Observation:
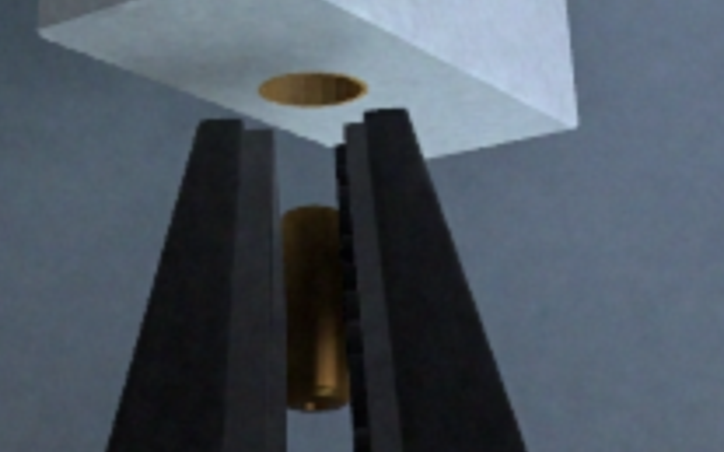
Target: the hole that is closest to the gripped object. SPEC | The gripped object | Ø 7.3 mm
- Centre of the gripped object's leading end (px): (313, 213)
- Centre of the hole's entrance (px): (313, 90)
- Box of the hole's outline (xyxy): [263, 73, 362, 105]
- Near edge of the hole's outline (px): (313, 73)
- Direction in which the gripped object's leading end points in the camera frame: [-0.02, -0.85, 0.53]
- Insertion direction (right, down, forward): [-0.02, -0.90, 0.43]
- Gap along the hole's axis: 15.0 mm
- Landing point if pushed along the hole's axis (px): (312, 78)
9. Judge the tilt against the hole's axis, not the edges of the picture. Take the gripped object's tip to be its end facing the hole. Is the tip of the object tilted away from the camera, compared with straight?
Yes
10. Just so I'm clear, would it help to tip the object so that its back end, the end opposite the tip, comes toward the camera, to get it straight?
No
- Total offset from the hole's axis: 4.1 mm
